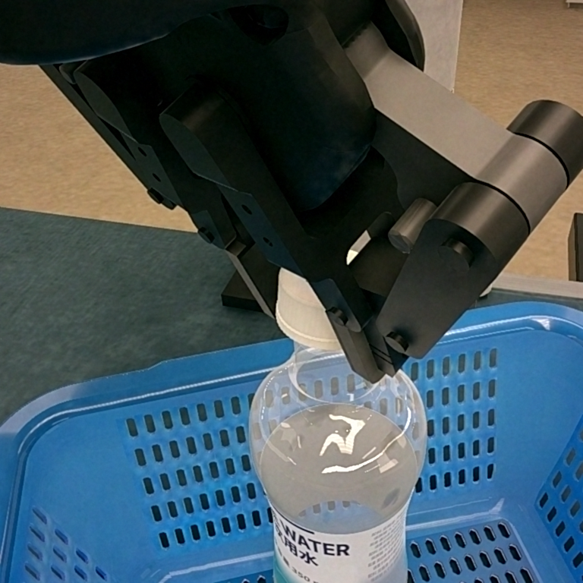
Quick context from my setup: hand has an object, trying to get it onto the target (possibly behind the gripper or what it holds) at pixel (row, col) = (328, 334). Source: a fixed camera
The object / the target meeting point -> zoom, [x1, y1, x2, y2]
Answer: [230, 200, 420, 390]
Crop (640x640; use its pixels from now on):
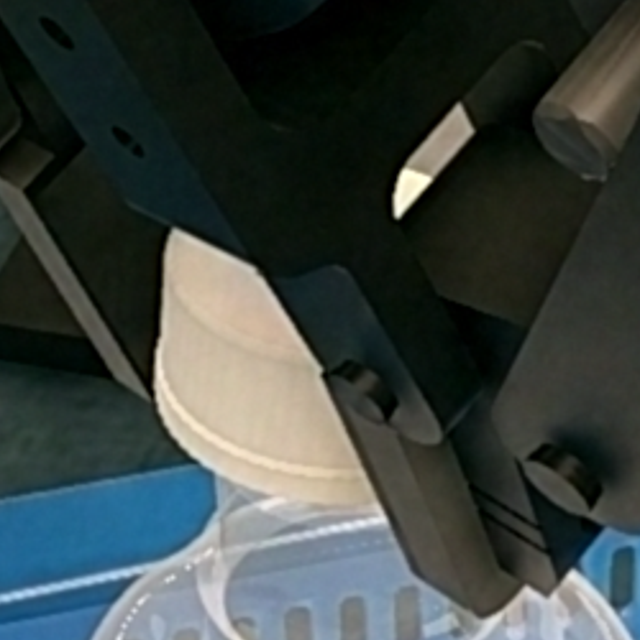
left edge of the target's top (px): (211, 436)
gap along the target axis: 0.007 m
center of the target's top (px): (353, 433)
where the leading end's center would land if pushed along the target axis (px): (333, 447)

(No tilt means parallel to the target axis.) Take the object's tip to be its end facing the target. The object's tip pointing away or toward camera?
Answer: toward

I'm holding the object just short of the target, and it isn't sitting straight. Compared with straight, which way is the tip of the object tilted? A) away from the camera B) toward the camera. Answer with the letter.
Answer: B
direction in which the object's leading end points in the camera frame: [-0.02, 0.80, 0.60]

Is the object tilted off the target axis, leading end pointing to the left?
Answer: yes
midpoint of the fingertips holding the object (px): (356, 382)

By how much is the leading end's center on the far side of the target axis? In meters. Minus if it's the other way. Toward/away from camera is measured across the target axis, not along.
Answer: -0.002

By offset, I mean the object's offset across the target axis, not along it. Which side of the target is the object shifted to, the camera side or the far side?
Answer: The camera side, 2 mm.
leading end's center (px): (331, 388)
